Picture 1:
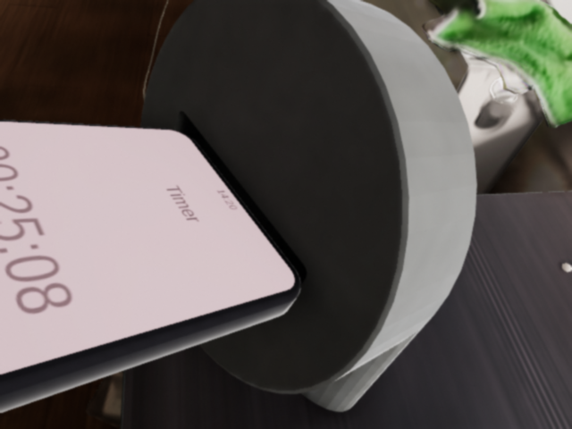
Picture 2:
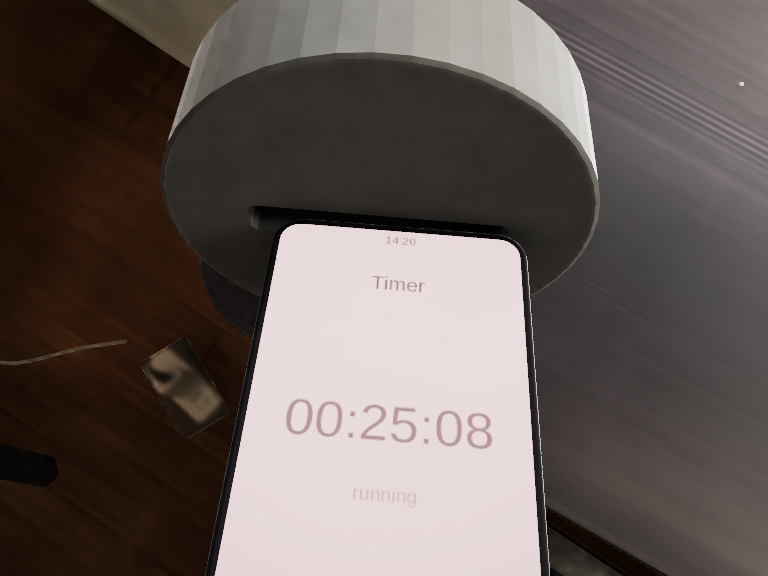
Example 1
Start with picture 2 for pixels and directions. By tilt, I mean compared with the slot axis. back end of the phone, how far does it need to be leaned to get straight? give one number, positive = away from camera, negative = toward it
+2.9°
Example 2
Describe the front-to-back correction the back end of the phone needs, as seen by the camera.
Leaning away from the camera
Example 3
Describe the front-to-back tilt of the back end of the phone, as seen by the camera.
Leaning toward the camera
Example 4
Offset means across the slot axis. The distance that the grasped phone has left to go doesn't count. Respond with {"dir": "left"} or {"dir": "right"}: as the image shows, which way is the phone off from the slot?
{"dir": "right"}
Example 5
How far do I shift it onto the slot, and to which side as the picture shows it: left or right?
7 mm to the left
